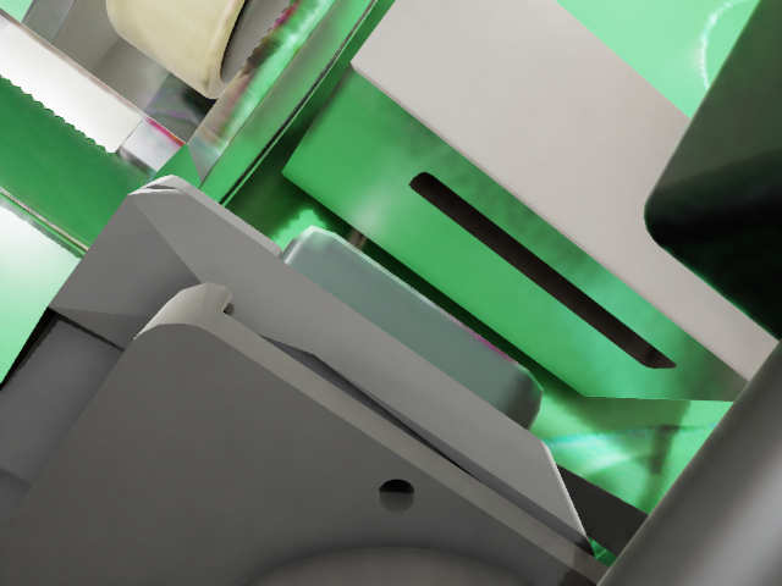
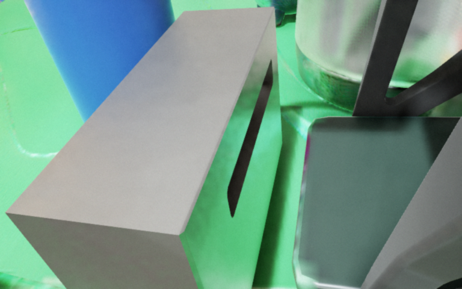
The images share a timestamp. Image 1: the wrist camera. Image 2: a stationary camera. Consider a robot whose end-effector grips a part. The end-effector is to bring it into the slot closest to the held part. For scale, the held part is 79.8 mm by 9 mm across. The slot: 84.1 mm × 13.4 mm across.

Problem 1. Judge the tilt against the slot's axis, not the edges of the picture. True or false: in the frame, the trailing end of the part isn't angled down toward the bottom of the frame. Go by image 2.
True
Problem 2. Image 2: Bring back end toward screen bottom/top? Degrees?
Toward screen bottom, 1.7°
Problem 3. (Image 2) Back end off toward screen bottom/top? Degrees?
Toward screen top, 1.7°
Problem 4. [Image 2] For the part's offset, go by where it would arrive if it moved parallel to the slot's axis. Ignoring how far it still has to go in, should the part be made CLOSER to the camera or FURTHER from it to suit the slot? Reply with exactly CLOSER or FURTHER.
FURTHER
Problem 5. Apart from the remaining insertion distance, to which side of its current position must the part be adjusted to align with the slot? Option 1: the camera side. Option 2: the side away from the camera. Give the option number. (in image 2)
2
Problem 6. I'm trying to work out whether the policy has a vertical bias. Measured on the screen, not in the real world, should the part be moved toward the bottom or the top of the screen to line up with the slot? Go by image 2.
Top
